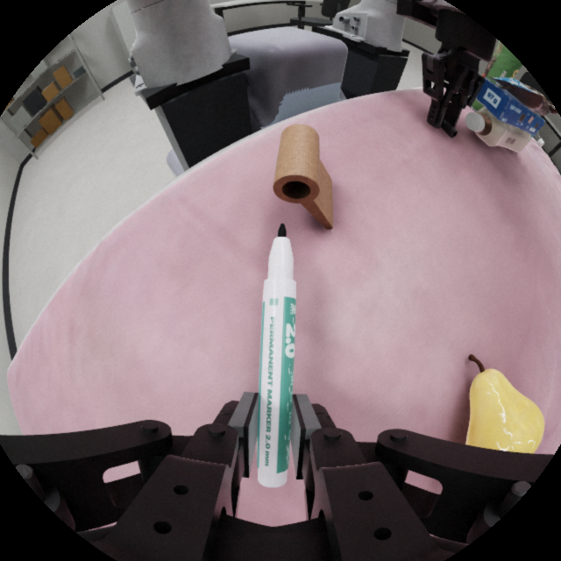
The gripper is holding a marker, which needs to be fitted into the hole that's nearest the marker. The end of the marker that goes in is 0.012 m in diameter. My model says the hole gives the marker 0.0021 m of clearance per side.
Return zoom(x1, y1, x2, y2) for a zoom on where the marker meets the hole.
zoom(210, 150, 370, 310)
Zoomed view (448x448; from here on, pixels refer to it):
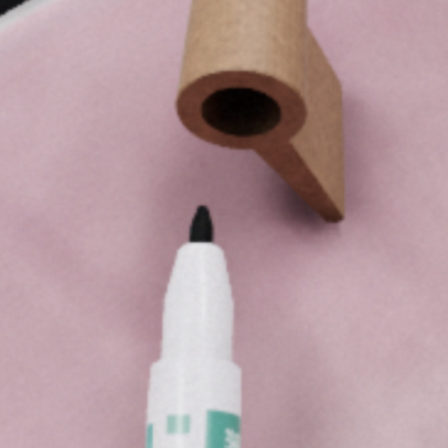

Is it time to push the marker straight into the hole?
No. Swing the marker's tail end 3° left, pivoting on its leading end. Move the marker 5.7 mm right and 2.4 mm closer to the camera. Then push it straight in.

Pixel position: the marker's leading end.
(202, 208)

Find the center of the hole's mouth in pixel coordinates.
(241, 113)

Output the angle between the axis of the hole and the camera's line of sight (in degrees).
51

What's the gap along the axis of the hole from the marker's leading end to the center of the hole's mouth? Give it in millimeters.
21.8 mm

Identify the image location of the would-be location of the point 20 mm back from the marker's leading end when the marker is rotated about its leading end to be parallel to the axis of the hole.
(192, 307)

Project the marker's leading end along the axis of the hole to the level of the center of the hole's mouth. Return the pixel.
(212, 117)
